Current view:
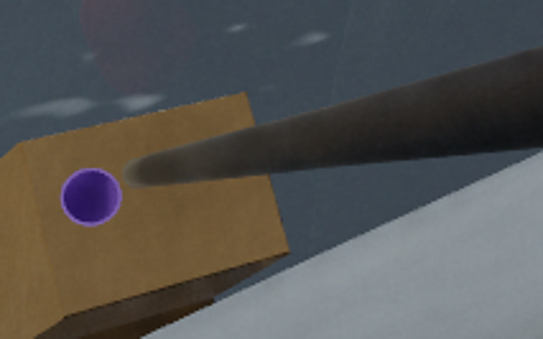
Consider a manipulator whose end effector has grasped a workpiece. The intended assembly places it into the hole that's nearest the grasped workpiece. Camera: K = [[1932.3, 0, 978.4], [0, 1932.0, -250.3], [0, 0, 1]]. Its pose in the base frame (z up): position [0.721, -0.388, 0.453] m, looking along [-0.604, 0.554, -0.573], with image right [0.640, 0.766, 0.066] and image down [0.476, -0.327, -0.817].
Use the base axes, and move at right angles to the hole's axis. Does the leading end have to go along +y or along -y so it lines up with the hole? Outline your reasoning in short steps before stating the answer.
Move right ≈ 1.7 mm, along [0.32, 0.79, -0.52]
Move down in the image ≈ -3.6 mm, along [0.72, -0.57, -0.40]
y: 1.7 × 0.79 + -3.6 × -0.57 = 3.4 mm
Answer: +y
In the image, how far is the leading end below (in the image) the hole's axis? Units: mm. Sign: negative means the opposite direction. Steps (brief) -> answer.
Leading end at (136, 173), hole at (91, 196)
Gap along the axis ≈ 24.2 mm
Pushed straight in, it lands at (71, 221)
Its miss has a component of 27.8 px down in the image
Scale that way ≈ 7.82 px/mm
Offset = 27.8 / 7.82 = 3.6 mm
Answer: 3.6
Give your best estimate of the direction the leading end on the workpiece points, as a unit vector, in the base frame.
[-0.74, -0.09, -0.66]
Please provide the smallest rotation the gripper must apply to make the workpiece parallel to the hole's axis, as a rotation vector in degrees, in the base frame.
[-6, -9, 7]
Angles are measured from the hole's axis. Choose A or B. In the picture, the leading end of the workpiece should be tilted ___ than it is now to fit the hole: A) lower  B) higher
A
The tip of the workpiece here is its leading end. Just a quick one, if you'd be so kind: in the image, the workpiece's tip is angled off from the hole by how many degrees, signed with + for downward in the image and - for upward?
-12°
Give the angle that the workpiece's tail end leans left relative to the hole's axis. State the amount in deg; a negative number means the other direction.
2
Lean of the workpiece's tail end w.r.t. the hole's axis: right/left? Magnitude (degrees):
2 degrees left
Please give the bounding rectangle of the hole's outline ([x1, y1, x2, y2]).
[63, 171, 118, 222]
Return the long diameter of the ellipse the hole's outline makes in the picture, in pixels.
55
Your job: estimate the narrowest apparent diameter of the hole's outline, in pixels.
51
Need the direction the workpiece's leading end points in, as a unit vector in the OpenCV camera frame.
[-0.59, 0.22, 0.78]
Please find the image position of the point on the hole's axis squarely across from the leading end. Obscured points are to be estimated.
(156, 147)
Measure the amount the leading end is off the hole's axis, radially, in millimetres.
3.9
